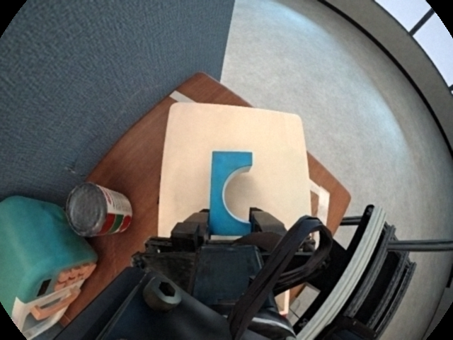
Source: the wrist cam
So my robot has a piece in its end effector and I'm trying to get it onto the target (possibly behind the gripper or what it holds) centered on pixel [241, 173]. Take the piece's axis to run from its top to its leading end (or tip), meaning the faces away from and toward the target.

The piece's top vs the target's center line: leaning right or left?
Left

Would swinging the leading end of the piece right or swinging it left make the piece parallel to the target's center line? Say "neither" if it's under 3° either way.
Left

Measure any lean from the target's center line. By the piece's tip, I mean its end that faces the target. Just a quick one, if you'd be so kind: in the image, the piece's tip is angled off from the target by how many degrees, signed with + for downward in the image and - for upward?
-4.1°

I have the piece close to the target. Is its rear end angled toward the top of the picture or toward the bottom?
Bottom

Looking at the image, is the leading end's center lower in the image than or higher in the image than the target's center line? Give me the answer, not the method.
Lower

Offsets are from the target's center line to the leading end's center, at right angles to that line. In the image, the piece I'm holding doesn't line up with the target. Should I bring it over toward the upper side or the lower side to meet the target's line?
upper

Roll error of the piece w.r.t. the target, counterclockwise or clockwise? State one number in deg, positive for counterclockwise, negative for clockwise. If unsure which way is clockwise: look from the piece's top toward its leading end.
-0.8
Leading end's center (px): (231, 195)
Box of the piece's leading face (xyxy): [213, 160, 249, 230]
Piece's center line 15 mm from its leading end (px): (231, 194)
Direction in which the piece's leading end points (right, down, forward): [0.03, 0.19, 0.98]
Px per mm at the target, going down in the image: 1.0
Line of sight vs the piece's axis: 2.9°
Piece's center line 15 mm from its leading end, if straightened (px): (234, 192)
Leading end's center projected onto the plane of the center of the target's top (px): (229, 196)
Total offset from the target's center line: 25.1 mm
